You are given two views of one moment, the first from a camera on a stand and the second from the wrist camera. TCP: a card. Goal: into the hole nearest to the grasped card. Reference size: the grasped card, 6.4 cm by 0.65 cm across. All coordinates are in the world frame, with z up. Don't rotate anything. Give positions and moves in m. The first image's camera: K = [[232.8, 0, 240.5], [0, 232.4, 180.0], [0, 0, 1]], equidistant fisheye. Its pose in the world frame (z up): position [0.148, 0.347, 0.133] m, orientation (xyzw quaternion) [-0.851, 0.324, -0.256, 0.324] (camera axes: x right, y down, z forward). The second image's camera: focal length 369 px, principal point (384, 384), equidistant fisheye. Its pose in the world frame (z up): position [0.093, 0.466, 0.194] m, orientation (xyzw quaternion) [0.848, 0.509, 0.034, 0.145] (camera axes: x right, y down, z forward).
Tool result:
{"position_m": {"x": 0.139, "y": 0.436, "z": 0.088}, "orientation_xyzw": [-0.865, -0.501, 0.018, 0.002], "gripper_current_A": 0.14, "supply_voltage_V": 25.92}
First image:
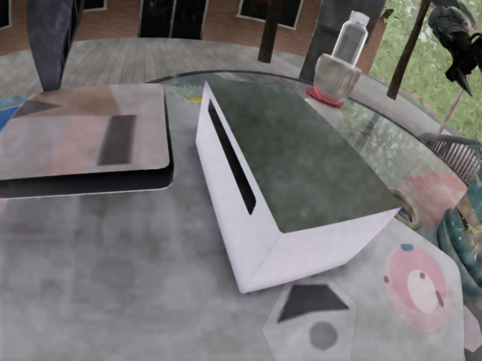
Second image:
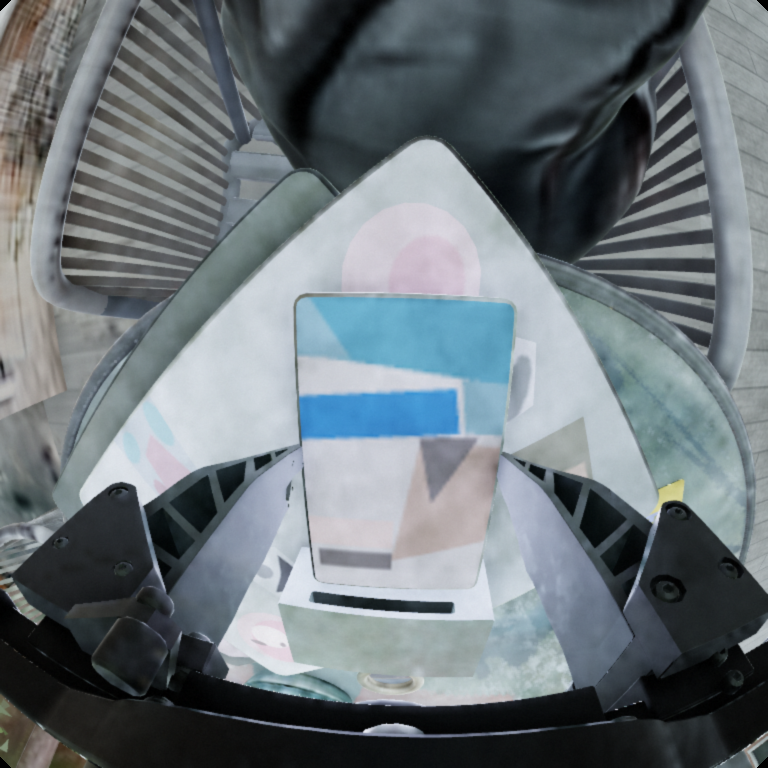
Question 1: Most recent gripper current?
0.14 A

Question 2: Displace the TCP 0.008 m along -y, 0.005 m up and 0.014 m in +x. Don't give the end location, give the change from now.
{"x": 0.014, "y": -0.008, "z": 0.005}
